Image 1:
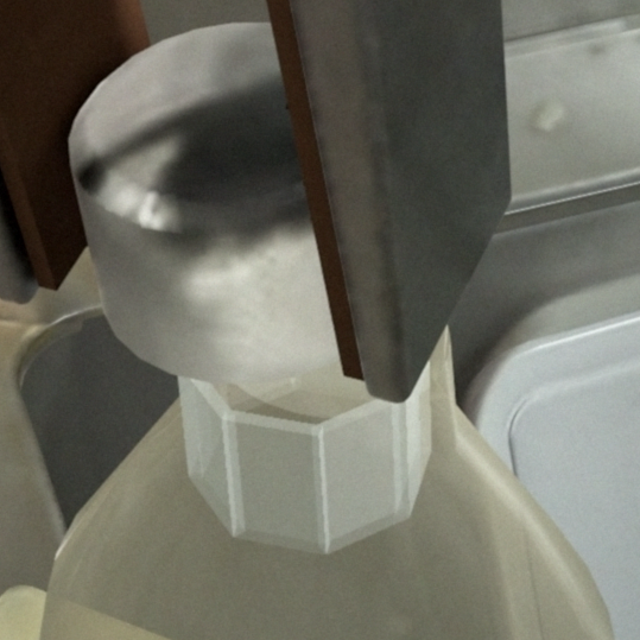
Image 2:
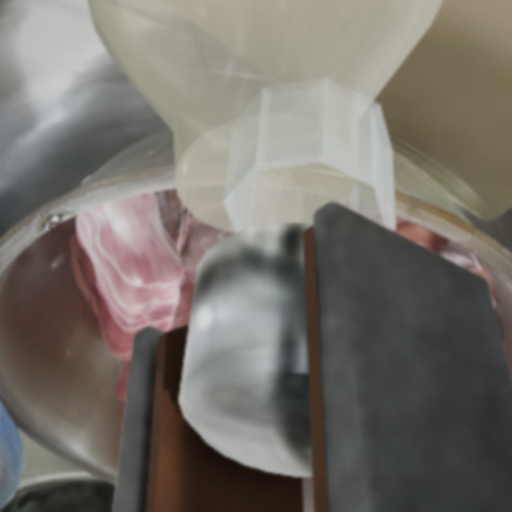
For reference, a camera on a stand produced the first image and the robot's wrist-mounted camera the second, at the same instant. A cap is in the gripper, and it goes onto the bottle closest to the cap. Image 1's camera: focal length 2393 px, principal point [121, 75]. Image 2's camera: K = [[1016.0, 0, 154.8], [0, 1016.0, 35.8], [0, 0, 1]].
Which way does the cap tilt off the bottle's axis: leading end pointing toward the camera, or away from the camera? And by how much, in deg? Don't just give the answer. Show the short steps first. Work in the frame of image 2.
If it were straight, the cap would be seen about 51° from end-on
It's seen about 56° from end-on
Its rear end leans 56 - 51 = 5° away from the camera, so its leading end points toward the camera
=> toward, 5°
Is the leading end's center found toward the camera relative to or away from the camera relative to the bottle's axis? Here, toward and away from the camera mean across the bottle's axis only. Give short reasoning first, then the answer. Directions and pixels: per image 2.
Image 2: leading end at [302, 290], bottle at [309, 216]
Image 1: leading end at [255, 272], bottle at [303, 345]
Let g be the gap along the axis, d the offset away from image 2's camera, and s the offset to the right in image 2
s ≈ -0.5 mm
In image 2 it looks 10.2 mm out along the axis: 0.73 g + 0.68 d = 10.2
In image 1 it looks -4.1 mm across the axis (right is positive): -0.98 d + 0.22 s = -4.1
Solving: g = 10.2 mm, d = 4.1 mm
=> away
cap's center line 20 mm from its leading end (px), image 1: [227, 108]
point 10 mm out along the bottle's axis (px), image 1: [299, 268]
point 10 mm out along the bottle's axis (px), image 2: [307, 270]
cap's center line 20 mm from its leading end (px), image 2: [296, 428]
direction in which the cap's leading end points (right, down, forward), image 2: [0.14, -0.66, 0.73]
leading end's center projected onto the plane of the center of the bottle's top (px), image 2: [305, 235]
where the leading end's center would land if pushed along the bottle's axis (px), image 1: [260, 350]
